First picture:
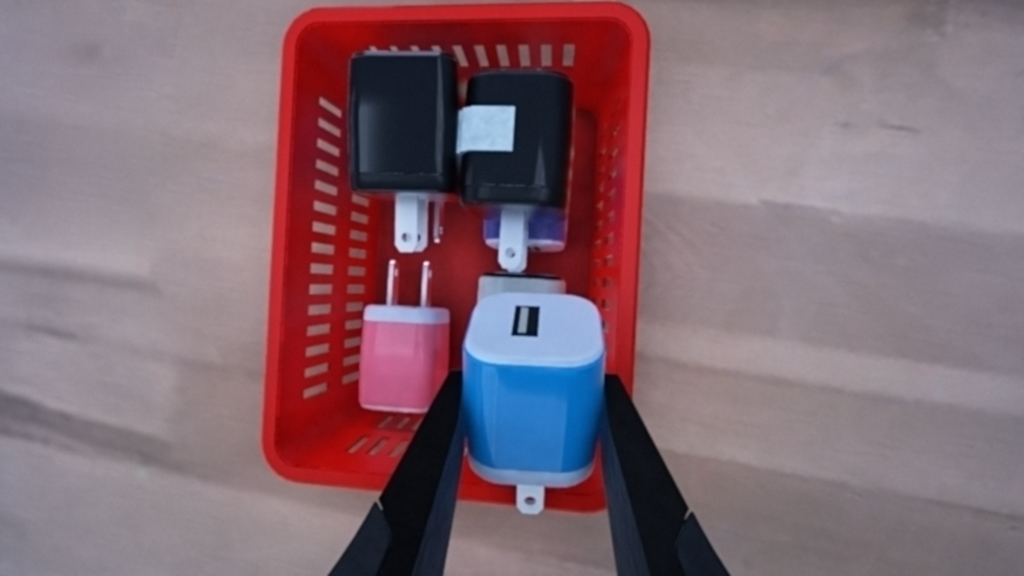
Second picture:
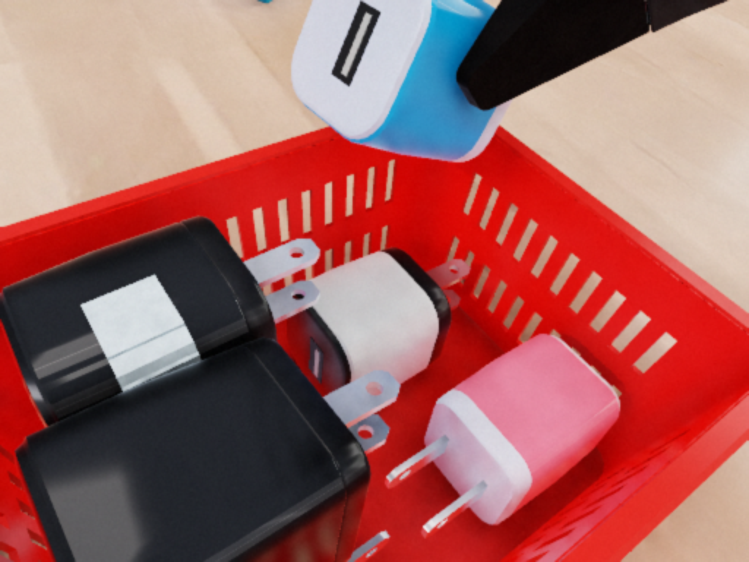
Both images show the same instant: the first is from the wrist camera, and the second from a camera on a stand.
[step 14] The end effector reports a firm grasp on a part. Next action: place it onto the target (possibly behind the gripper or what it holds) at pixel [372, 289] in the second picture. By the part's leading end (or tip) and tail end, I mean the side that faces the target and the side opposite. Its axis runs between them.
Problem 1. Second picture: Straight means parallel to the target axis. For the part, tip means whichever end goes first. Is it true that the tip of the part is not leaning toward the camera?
No

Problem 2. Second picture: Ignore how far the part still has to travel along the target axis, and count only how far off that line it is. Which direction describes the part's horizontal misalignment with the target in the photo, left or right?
Left

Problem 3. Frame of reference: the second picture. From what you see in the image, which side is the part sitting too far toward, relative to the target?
The left

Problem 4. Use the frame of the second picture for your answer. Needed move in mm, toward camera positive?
10 mm

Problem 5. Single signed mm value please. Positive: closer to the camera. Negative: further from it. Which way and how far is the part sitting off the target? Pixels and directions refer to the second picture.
-10

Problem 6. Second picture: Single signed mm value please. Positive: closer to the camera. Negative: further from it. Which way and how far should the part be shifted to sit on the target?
10

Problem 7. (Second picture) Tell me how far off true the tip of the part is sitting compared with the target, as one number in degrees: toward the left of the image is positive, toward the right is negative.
18°

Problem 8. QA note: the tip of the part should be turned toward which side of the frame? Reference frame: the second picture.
Right
